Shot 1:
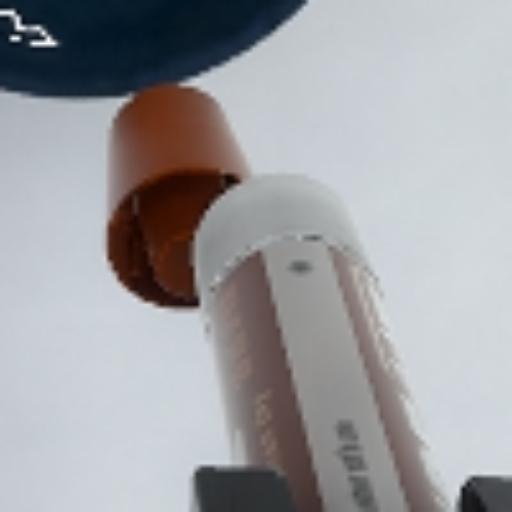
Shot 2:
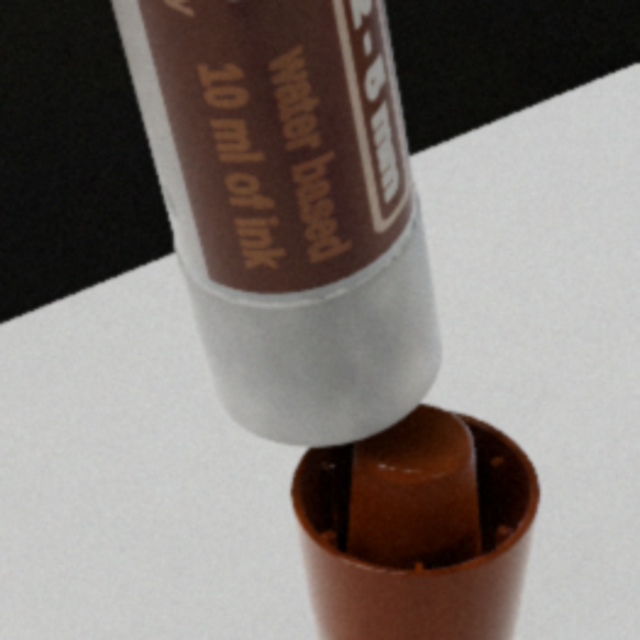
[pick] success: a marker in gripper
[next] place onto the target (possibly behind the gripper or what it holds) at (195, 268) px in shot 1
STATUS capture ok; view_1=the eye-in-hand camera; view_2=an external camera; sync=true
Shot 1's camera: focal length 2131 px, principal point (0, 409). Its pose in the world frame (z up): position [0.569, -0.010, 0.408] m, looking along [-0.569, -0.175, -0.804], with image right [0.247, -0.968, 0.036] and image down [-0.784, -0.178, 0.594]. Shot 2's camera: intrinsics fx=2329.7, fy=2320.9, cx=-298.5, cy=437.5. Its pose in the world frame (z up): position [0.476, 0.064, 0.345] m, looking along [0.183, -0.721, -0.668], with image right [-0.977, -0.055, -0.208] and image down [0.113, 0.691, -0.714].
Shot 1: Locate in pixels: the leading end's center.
(276, 249)
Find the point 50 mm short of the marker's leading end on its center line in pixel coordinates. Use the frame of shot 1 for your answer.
(338, 490)
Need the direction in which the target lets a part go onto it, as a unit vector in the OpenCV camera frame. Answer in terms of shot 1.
[-0.04, -0.59, 0.80]
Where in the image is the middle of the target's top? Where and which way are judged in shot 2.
(413, 437)
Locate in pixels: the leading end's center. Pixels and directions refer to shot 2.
(325, 362)
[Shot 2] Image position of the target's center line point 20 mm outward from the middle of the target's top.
(412, 236)
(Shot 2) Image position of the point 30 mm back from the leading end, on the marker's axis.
(263, 77)
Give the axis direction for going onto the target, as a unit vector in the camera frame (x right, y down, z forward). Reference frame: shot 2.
[0.21, 0.71, 0.67]
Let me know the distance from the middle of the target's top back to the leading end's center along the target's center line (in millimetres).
2.4 mm
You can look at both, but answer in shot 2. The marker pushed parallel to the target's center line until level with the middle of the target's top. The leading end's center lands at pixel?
(326, 384)
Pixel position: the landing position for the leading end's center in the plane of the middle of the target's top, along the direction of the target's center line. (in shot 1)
(273, 237)
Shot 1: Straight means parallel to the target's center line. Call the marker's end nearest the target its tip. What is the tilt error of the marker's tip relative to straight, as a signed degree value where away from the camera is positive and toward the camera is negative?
+8°
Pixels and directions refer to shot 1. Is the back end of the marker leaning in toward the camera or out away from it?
toward
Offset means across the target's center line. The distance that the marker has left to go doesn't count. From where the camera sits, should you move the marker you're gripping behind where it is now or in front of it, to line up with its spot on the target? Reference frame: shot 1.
Behind
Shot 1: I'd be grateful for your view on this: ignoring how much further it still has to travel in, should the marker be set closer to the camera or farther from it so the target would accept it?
farther
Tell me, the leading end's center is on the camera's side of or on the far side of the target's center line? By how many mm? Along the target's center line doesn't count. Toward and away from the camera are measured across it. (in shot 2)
Far side, 6.2 mm
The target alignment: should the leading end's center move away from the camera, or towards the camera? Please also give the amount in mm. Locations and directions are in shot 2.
Towards, 6.2 mm
